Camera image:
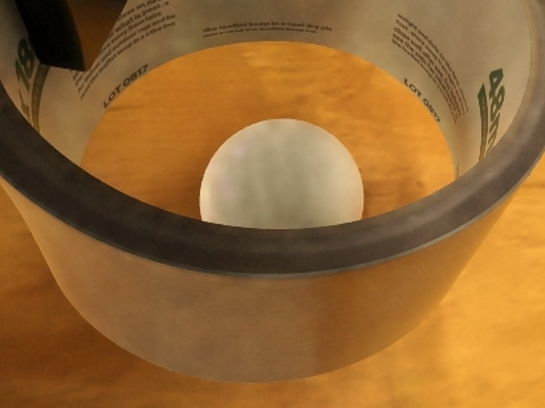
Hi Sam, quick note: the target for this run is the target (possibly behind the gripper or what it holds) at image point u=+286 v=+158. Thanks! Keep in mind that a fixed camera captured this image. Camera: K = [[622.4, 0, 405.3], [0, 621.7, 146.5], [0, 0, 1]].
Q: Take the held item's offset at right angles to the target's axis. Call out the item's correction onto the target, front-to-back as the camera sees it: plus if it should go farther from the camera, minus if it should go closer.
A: +5.1 mm
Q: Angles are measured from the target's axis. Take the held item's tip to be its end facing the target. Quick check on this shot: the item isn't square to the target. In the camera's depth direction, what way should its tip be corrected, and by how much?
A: Away from the camera, 2°
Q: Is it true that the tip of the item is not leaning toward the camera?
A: No
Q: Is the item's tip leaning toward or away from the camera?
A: It's leaning toward the camera.
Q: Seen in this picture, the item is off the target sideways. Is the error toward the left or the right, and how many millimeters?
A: Toward the left, 1.2 mm
